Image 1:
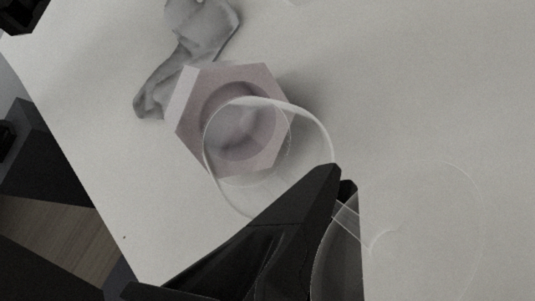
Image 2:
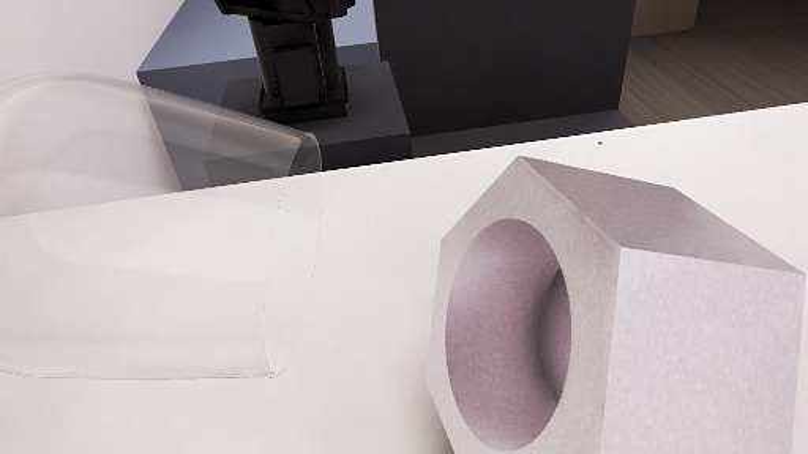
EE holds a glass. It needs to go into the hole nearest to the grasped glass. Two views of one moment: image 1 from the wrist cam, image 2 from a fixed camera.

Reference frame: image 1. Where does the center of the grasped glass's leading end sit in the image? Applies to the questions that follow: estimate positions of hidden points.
[246, 142]
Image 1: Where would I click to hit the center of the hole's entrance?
[239, 122]
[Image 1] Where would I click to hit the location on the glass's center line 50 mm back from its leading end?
[281, 168]
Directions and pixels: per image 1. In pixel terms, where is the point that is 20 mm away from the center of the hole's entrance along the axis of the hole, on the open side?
[248, 127]
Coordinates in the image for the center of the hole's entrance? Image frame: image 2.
[496, 330]
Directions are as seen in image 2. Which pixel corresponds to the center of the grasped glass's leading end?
[289, 252]
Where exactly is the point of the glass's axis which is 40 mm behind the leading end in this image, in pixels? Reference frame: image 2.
[88, 225]
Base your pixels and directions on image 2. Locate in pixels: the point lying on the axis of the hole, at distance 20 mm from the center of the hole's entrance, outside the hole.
[427, 325]
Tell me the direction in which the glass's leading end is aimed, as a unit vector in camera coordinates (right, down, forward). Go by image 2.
[0.92, 0.15, 0.36]
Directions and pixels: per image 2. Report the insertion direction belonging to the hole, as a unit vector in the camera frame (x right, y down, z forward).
[0.92, 0.13, 0.37]
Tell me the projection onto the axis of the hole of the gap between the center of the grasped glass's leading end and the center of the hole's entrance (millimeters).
56.6 mm
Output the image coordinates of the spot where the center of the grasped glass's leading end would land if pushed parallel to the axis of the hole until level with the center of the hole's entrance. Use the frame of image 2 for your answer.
[505, 276]
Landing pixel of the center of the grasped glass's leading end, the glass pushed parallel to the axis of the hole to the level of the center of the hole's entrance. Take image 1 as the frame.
[220, 123]
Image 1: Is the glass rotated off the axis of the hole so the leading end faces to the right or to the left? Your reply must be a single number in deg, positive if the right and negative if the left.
1
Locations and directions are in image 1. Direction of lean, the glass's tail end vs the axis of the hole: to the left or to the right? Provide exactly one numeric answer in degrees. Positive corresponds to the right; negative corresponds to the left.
-1
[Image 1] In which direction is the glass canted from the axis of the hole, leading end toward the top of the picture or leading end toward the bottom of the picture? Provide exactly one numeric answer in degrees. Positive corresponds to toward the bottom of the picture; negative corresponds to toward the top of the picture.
0
